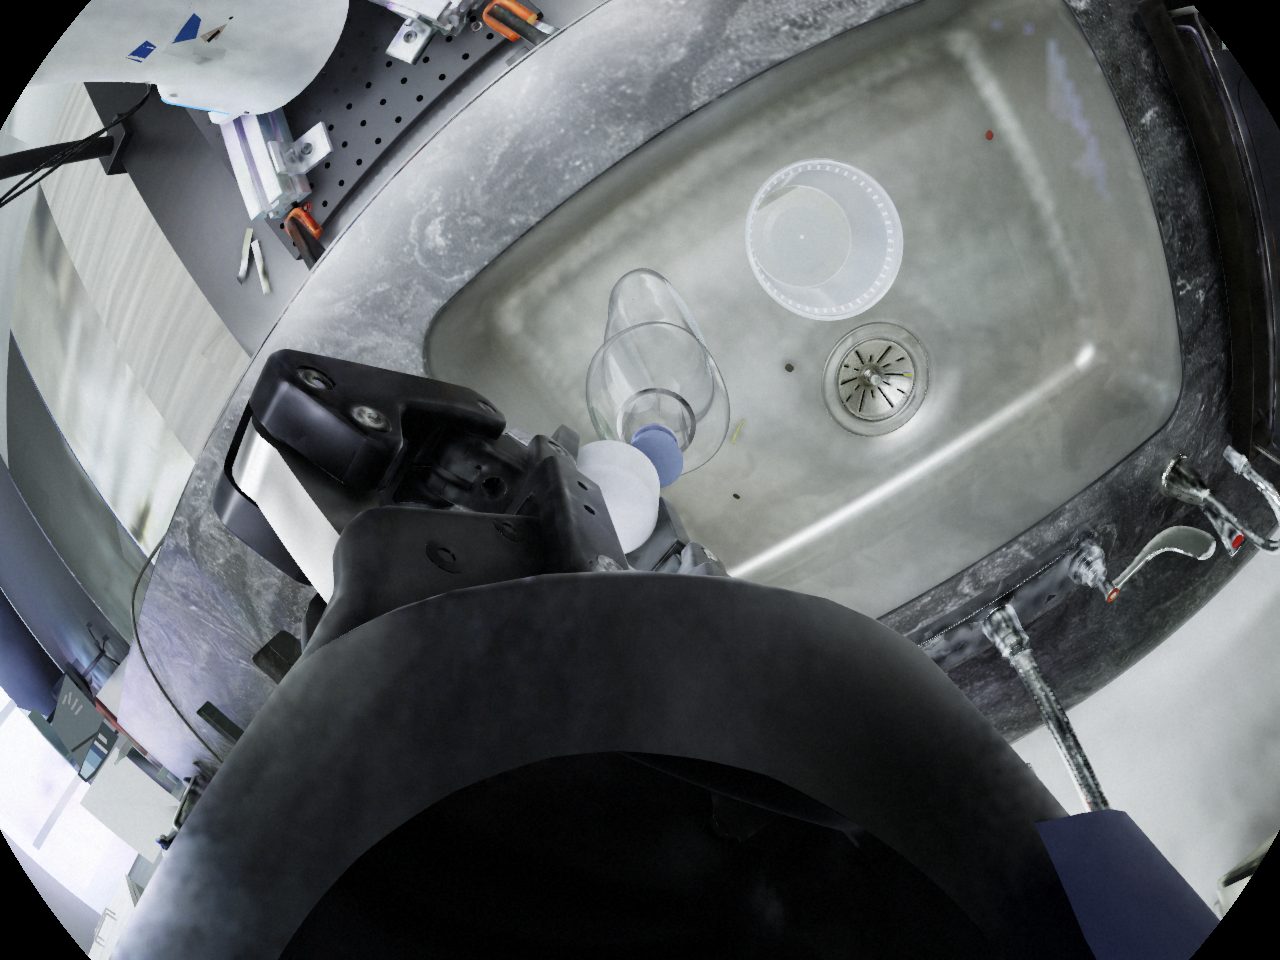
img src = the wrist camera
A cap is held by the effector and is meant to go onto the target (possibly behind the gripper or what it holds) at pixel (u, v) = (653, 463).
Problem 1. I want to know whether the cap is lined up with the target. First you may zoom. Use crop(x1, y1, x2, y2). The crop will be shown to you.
crop(440, 350, 680, 590)
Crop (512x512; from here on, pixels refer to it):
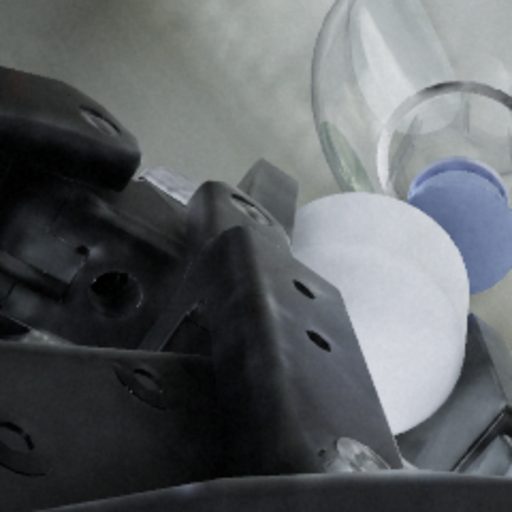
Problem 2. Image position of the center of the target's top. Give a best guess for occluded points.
[455, 242]
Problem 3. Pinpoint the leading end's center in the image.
[362, 290]
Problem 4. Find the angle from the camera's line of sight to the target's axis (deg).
27
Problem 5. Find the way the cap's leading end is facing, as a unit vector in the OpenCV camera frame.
[0.06, -0.46, 0.89]
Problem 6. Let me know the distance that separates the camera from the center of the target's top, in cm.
17.2 cm
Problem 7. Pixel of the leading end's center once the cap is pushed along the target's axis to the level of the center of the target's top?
[372, 245]
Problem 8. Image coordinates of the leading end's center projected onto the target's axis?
[452, 287]
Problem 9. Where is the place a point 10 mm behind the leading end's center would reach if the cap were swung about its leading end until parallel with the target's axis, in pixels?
[354, 324]
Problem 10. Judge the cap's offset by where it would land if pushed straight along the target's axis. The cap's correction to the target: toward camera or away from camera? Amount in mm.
Toward camera, 3 mm.
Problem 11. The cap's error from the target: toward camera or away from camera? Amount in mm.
Away from camera, 3 mm.
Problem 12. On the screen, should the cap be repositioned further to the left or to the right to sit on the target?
It should be repositioned further to the right.
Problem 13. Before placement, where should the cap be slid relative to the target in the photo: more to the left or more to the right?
It should be slid more to the right.
